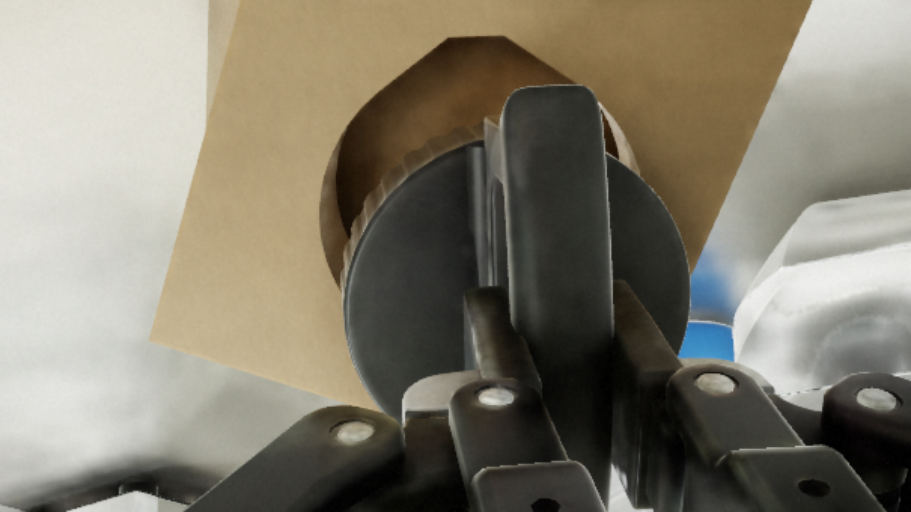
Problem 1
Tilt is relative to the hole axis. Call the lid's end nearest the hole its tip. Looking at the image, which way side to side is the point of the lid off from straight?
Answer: Left

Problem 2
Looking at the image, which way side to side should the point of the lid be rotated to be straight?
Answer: Right

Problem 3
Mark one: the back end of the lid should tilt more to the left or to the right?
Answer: left

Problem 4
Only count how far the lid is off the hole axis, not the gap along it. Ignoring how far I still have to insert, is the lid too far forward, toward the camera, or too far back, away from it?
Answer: It's too far back.

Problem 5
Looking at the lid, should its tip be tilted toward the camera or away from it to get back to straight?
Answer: toward

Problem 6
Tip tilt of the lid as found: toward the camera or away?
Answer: As found, the tip is tilted 2° away from the camera.

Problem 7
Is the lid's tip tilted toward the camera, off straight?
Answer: No.

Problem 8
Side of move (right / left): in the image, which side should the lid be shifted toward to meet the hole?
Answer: Left

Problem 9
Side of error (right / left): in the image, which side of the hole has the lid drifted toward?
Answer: Right

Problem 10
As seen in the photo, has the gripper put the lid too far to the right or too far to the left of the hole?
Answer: It has put it too far to the right.
